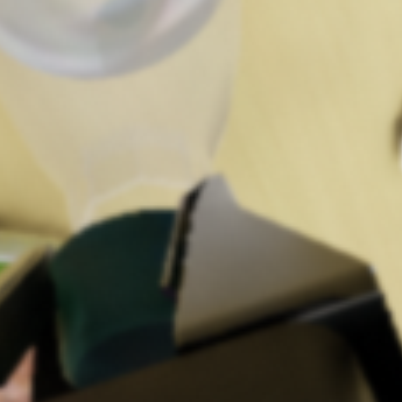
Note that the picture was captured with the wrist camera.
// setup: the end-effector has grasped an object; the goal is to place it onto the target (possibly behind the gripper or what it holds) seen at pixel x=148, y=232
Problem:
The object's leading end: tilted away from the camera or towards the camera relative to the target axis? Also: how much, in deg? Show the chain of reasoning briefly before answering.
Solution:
Leading end at [144, 269]
10 mm back along its center line: [153, 320]
If it were straight, that would be at [152, 313]
The difference has a component of 8.3 px away from the camera
At about 4.3 px/mm, that's 8.3 / 4.3 = 1.9 mm
Its tail end leans asin(1.9 / 10) = 11° that way, so its leading end points towards the camera
Answer: Towards, 11 degrees

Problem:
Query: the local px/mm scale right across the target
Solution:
5.9

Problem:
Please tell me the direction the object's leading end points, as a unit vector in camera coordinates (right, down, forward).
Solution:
[-0.10, -0.81, 0.58]

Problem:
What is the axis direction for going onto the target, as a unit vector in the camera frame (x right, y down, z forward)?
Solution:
[-0.08, -0.68, 0.72]

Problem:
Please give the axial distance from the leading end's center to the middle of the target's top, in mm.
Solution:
8.4 mm

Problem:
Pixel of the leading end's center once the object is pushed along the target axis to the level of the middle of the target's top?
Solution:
[138, 234]

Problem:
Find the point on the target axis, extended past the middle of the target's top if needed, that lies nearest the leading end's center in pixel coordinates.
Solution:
[154, 266]
